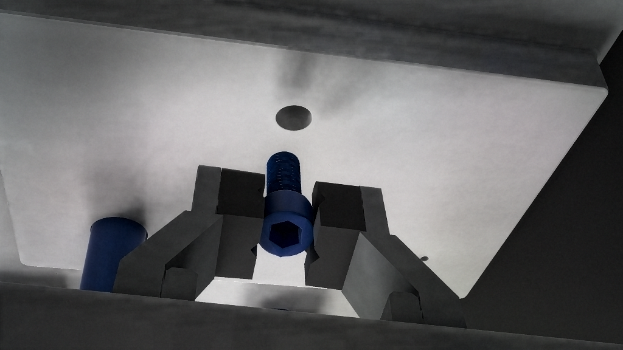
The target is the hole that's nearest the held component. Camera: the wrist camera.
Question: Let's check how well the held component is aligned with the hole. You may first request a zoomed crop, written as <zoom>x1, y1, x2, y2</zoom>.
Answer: <zoom>170, 70, 390, 290</zoom>
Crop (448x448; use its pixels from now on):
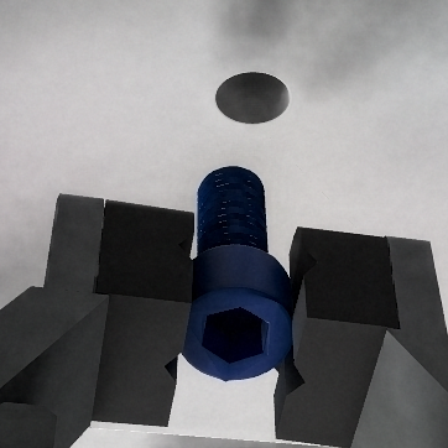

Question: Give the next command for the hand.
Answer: Swing the held component's back end 18.0° farther from the camera, pivoting on its leading end. Shift the held component 2.7 mm right and 4.0 mm closer to the camera. Then push it straight in.
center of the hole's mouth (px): (252, 98)
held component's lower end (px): (231, 192)
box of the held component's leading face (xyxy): [197, 163, 264, 220]
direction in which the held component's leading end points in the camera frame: [-0.05, -0.54, 0.84]
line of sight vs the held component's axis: 32.1°
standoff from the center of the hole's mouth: 11.6 mm
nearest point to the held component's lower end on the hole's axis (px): (253, 170)
